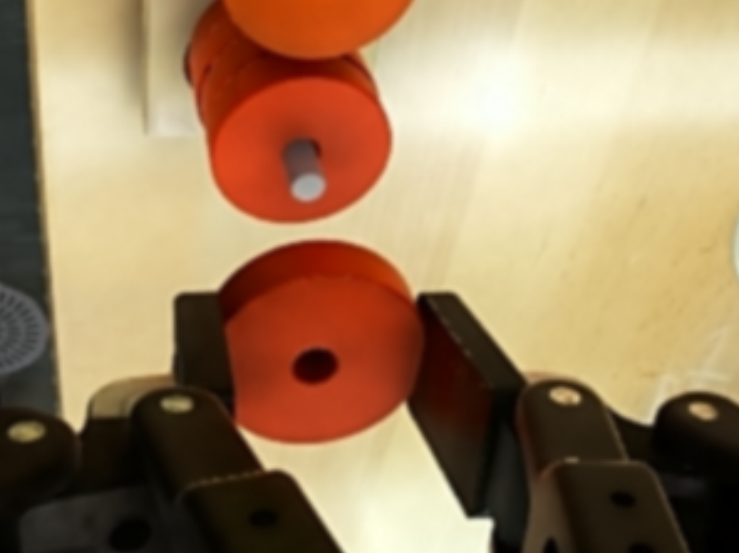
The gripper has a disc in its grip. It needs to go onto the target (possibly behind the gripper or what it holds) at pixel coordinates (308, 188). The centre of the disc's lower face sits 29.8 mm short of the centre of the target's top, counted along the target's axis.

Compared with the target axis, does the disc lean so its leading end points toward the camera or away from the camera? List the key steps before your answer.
Leading end at (310, 328)
10 mm back along its center line: (319, 365)
If it were straight, that would be at (321, 372)
The difference has a component of 6.4 px toward the camera
At about 3.77 px/mm, that's 6.4 / 3.77 = 1.7 mm
Its back end leans asin(1.7 / 10) = 10° that way, so its leading end points away from the camera
Final answer: away
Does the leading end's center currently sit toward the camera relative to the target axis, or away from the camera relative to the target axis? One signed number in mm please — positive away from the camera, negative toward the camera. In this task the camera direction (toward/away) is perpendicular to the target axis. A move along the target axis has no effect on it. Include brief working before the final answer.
Leading end at (310, 328), target at (308, 188)
Gap along the axis ≈ 29.8 mm
Pushed straight on, it lands at (281, 215)
Its miss has a component of 18.8 px away from the camera
Scale that way ≈ 3.89 px/mm
Offset = 18.8 / 3.89 = 4.8 mm
Final answer: +4.8
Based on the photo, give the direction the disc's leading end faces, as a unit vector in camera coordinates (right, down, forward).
[-0.05, -0.56, 0.83]
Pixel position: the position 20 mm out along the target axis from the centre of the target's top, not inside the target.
(330, 260)
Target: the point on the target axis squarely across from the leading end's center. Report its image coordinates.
(341, 300)
